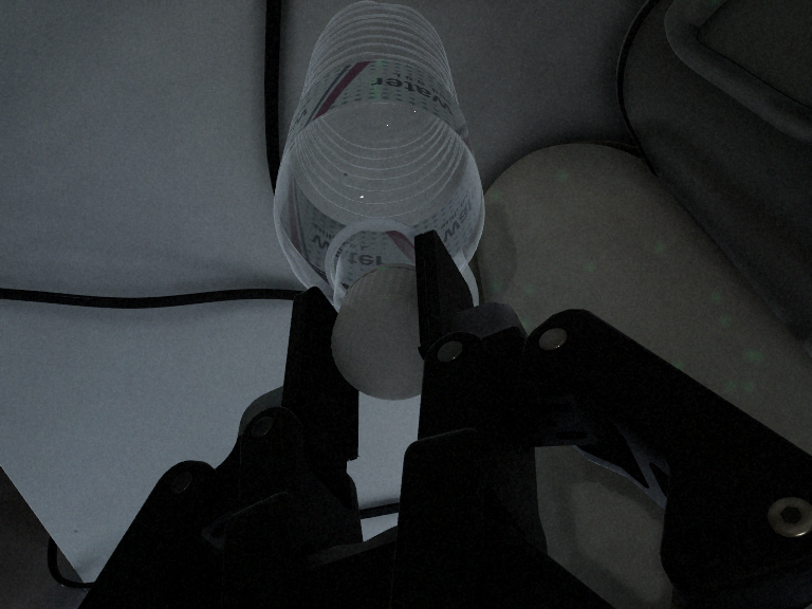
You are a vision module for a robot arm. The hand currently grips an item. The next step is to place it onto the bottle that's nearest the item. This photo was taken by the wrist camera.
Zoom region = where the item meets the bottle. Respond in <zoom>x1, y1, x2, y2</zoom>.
<zoom>260, 200, 480, 420</zoom>
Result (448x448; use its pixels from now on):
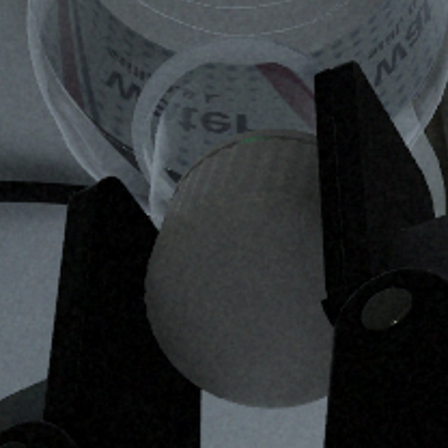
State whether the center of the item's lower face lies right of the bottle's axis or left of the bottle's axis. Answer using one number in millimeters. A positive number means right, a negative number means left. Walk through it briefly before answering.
Leading end at (280, 236), bottle at (240, 208)
Gap along the axis ≈ 5.9 mm
Pushed straight on, it lands at (279, 208)
Its miss has a component of 39.4 px right
Scale that way ≈ 8.21 px/mm
Offset = 39.4 / 8.21 = 4.8 mm
So: 4.8
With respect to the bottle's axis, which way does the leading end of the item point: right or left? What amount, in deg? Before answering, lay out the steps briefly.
Leading end at (280, 236)
10 mm back along its center line: (272, 273)
If it were straight, that would be at (282, 286)
The difference has a component of 10.0 px left
At about 8.82 px/mm, that's 10.0 / 8.82 = 1.1 mm
Its tail end leans asin(1.1 / 10) = 6° that way, so its leading end points right
So: Right, 6°
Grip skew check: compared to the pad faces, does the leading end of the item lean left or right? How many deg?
0°
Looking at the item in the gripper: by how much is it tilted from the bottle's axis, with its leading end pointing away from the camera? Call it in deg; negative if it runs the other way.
9
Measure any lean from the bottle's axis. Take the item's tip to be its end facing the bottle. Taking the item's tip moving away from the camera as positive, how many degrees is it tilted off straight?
9°
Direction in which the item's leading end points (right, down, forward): [0.09, -0.41, 0.91]
